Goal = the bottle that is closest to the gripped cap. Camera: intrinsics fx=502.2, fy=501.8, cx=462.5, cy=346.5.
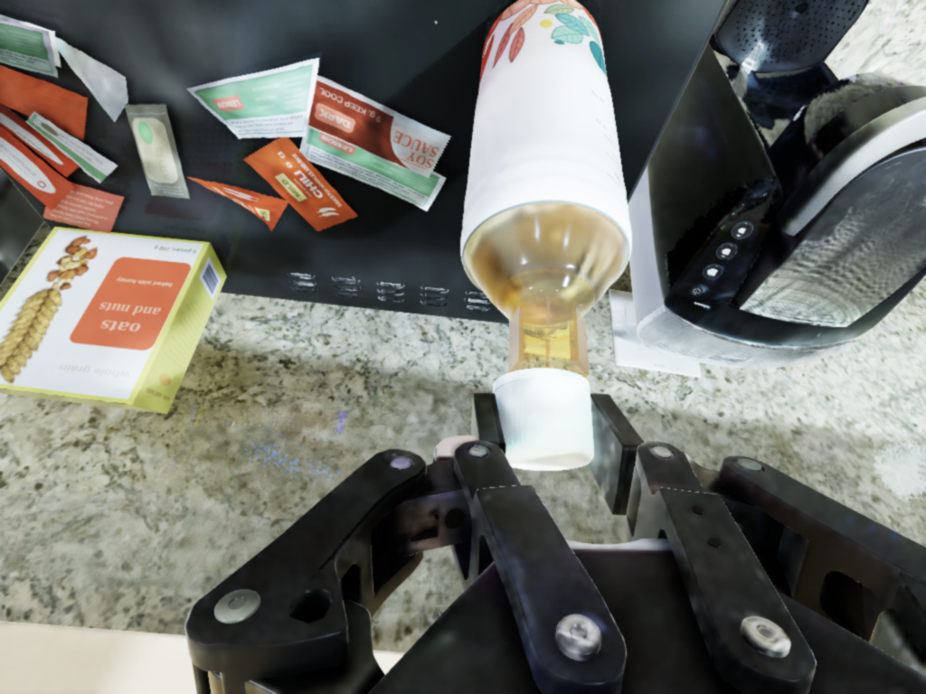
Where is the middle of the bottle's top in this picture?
[548, 374]

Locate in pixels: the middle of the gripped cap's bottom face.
[540, 386]

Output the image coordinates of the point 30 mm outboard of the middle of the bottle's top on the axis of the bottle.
[550, 460]

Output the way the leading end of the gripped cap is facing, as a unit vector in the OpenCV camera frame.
[0.06, -0.89, 0.45]

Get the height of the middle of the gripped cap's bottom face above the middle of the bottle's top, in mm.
4.6 mm

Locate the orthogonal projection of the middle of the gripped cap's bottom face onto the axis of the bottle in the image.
[548, 386]

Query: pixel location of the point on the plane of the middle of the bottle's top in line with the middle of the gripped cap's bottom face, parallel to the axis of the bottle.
[540, 374]

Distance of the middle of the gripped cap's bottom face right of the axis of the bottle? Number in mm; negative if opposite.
-2.7

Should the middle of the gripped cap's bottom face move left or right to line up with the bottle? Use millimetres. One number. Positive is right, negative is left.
2.7

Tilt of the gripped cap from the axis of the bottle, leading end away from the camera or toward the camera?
toward
